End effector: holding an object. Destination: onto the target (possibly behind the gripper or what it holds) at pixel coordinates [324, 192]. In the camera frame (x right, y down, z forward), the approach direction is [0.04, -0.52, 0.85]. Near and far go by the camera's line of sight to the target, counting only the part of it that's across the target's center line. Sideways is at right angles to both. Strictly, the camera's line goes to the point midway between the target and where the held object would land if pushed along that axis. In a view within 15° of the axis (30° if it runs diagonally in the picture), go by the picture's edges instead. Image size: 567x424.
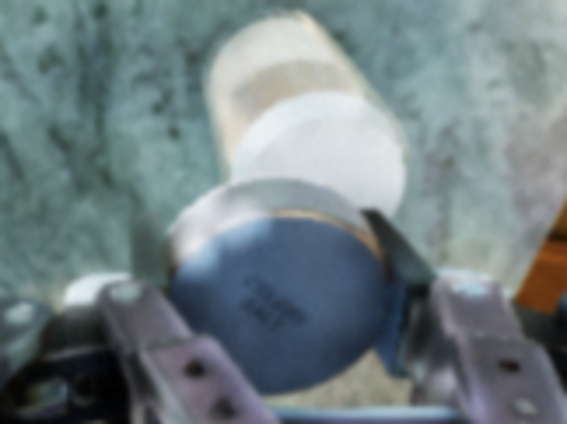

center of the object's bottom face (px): [263, 271]
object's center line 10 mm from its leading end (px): [272, 298]
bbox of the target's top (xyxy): [237, 111, 413, 264]
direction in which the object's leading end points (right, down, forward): [0.03, -0.49, 0.87]
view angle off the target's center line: 31 degrees
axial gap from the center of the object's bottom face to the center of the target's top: 22.6 mm
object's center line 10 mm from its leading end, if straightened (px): [271, 299]
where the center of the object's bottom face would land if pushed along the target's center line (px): [249, 218]
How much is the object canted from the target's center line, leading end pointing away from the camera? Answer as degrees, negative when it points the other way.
2
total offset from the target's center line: 18.2 mm
